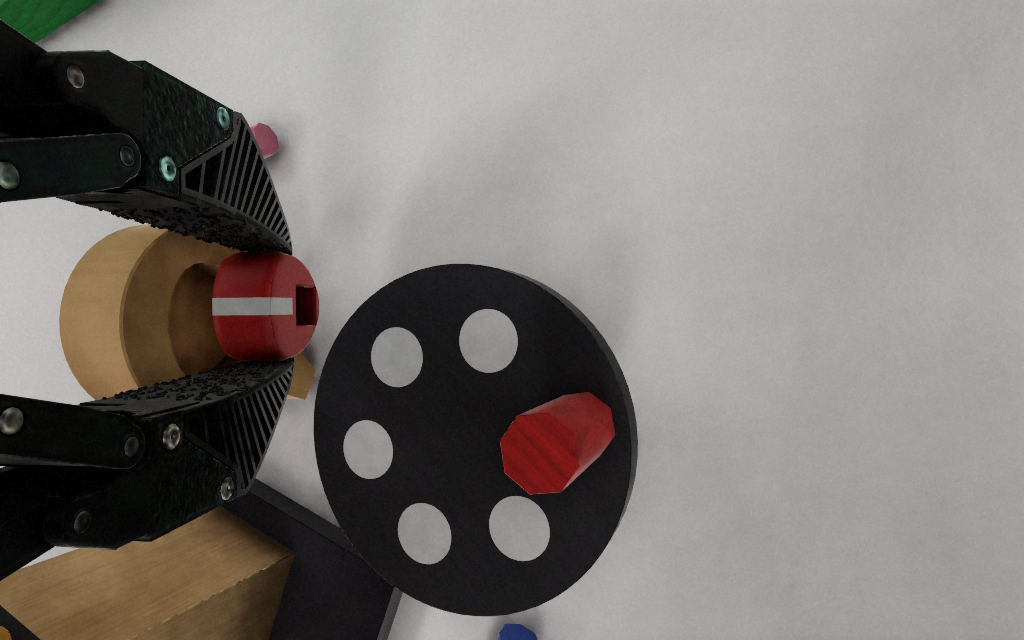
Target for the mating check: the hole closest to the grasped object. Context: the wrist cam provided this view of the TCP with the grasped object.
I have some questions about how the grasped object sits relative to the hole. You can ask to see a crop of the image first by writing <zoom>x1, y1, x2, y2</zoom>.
<zoom>60, 190, 310, 440</zoom>
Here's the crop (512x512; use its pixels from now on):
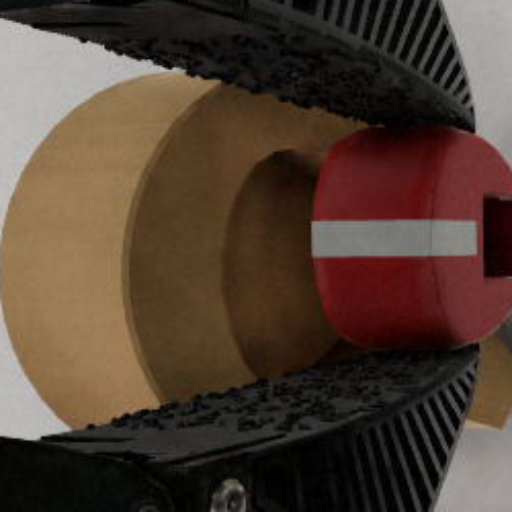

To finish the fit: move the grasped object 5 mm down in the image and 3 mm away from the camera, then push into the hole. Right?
Not yet. Swing the grasped object's rear end 13.6° toward the camera, pivoting on its leading end. Then make that move, and guide it straight in.

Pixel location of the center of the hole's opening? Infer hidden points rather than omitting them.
(322, 270)

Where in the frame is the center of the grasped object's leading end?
(369, 238)

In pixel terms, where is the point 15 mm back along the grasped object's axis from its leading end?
(462, 238)

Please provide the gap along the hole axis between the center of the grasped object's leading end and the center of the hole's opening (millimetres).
13 mm

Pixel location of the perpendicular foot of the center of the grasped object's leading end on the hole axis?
(385, 271)

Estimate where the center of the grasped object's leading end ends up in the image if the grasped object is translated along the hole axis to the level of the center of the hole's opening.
(305, 238)

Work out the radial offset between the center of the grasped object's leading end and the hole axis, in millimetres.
6 mm
